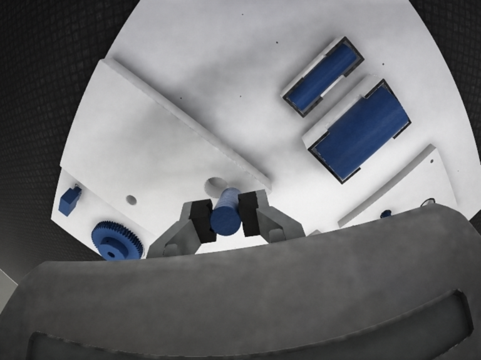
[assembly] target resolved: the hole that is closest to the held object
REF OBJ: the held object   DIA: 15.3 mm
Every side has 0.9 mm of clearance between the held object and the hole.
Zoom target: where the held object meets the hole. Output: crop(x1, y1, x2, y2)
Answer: crop(150, 150, 300, 300)
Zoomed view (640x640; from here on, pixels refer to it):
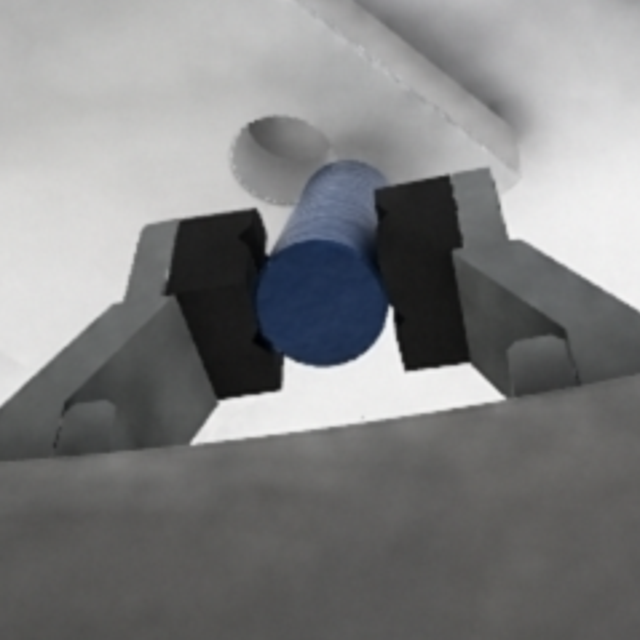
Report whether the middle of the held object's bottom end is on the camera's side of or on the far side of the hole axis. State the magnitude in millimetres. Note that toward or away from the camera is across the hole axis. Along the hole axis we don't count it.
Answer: far side, 1 mm
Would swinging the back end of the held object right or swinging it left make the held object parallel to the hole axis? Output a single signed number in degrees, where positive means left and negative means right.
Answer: -3.5
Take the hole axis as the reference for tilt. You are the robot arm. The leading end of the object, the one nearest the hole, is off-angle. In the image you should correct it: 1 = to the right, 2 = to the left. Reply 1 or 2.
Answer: 2
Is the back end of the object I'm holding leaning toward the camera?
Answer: Yes.
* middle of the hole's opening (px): (282, 162)
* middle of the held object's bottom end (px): (348, 206)
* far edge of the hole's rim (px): (276, 204)
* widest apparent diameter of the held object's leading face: 96 px
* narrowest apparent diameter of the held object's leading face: 92 px
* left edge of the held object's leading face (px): (301, 197)
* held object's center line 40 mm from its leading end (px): (326, 282)
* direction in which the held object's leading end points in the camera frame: [0.03, -0.15, 0.99]
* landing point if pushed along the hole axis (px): (352, 181)
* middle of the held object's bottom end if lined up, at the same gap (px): (276, 187)
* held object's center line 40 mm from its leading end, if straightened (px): (324, 390)
